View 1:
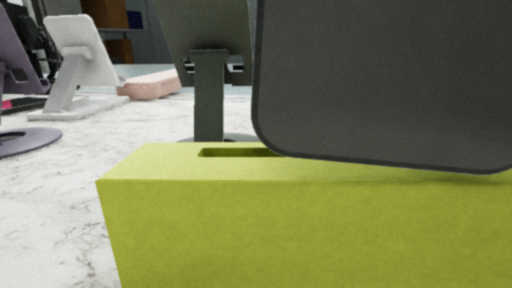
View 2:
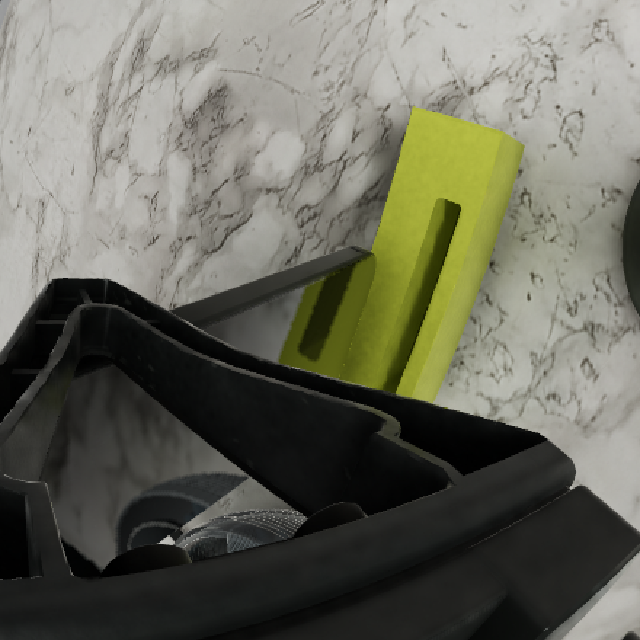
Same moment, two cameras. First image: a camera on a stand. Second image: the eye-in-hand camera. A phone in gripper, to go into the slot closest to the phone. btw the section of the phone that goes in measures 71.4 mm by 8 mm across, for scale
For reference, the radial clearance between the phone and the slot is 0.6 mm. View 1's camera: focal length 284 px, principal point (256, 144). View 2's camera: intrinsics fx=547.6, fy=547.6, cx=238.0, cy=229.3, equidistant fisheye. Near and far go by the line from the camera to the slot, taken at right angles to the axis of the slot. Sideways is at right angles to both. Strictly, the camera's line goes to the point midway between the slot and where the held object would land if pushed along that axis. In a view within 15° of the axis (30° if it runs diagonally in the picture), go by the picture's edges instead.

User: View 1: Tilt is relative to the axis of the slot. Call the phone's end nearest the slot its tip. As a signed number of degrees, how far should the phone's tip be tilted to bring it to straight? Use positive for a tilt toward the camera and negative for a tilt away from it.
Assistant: -3.9°
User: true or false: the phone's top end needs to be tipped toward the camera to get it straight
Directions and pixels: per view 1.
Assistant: true
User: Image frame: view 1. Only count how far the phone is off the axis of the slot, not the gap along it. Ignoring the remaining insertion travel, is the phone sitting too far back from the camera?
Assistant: No.
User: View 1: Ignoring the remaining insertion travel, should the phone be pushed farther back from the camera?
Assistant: Yes.
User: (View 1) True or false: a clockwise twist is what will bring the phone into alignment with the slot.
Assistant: False
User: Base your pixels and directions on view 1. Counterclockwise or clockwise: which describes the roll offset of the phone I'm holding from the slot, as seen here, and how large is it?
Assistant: Clockwise, 2.3°.
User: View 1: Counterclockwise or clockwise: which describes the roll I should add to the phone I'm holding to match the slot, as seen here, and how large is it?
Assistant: Counterclockwise, 2.3°.
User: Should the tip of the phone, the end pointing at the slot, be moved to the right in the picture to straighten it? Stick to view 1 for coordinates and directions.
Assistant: Yes
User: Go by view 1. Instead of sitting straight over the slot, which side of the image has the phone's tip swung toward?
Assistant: Left
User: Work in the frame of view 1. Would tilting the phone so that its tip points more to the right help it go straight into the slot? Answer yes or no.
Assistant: yes
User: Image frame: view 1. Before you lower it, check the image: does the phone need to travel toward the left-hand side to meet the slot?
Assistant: Yes
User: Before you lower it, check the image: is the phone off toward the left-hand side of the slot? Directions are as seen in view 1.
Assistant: No
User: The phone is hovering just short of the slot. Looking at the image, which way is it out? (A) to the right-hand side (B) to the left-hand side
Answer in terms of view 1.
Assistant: A
